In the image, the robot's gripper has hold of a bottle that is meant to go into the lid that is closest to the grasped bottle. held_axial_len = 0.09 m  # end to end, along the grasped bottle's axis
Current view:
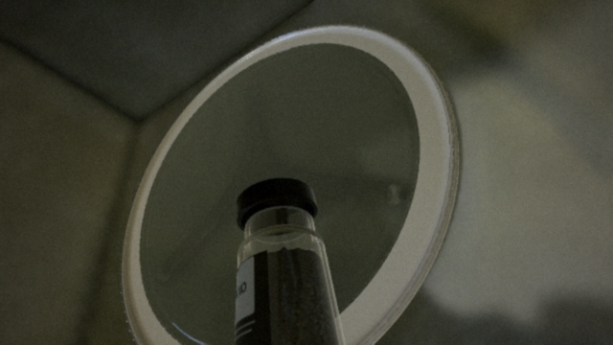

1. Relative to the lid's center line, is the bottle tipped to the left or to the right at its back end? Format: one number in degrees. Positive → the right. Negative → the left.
-3
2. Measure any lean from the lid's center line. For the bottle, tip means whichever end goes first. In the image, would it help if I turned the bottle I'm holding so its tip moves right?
No
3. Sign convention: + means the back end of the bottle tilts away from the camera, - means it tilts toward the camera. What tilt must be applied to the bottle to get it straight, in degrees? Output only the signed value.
+6
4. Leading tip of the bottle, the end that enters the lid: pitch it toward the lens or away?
Toward the lens
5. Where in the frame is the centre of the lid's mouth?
(278, 218)
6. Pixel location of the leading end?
(279, 226)
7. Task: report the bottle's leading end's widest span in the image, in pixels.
68
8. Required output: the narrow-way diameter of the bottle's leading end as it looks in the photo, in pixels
38
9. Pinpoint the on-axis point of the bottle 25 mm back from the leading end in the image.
(283, 270)
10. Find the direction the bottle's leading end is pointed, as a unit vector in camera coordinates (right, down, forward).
[-0.15, -0.71, 0.69]
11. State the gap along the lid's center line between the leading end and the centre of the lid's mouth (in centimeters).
0.4
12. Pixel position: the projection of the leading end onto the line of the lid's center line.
(279, 224)
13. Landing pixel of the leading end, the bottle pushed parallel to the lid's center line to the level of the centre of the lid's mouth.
(278, 220)
